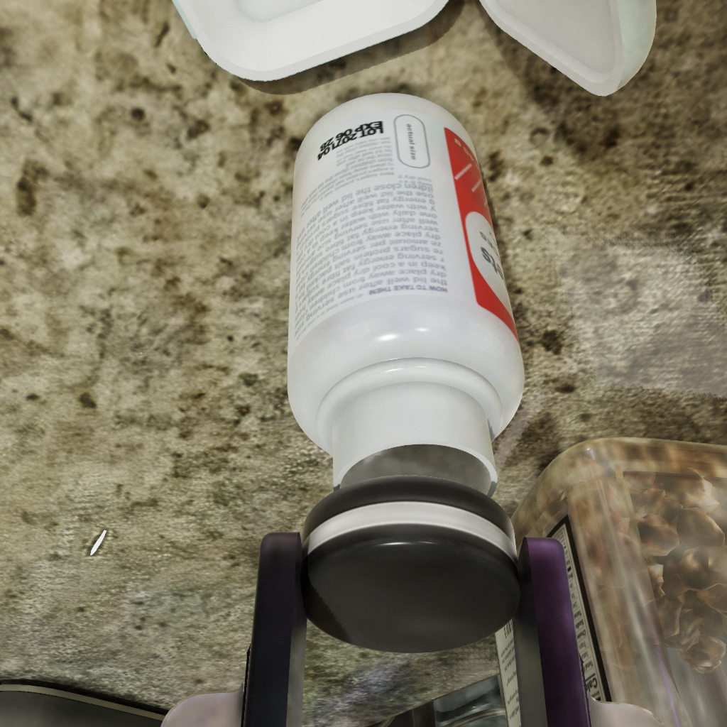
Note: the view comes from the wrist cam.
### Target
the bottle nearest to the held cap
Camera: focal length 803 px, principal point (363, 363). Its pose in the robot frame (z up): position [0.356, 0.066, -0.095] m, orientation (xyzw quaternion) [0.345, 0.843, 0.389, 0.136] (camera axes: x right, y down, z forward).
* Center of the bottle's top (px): (414, 488)
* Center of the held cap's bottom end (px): (407, 536)
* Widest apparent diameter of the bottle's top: 164 px
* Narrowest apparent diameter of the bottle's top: 88 px
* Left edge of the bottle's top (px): (332, 495)
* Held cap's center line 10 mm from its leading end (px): (407, 584)
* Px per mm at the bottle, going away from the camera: 2.8
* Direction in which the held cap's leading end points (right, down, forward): [0.03, -0.71, 0.70]
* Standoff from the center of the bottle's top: 8.1 mm
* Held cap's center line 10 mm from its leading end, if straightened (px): (411, 585)
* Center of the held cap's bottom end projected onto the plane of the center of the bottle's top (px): (404, 500)
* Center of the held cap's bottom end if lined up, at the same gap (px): (418, 525)
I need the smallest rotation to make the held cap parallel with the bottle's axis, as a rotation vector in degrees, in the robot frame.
[-5, -1, 0]
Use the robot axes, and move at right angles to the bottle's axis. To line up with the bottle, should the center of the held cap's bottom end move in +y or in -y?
-y
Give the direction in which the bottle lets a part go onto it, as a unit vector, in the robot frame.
[0.00, 0.00, -1.00]
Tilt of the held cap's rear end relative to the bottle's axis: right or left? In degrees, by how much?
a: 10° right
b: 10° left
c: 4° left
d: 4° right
c
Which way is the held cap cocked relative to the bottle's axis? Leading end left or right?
Right
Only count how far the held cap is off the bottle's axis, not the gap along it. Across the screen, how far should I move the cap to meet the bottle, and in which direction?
2.2 mm to the right
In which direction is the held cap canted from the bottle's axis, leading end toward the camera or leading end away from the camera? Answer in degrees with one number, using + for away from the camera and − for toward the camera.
4
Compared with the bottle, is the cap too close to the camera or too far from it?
Too far
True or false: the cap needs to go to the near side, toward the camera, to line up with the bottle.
True
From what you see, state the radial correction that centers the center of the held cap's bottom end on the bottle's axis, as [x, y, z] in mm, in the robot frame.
[-4.2, -1.7, 0.0]
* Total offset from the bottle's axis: 4.5 mm
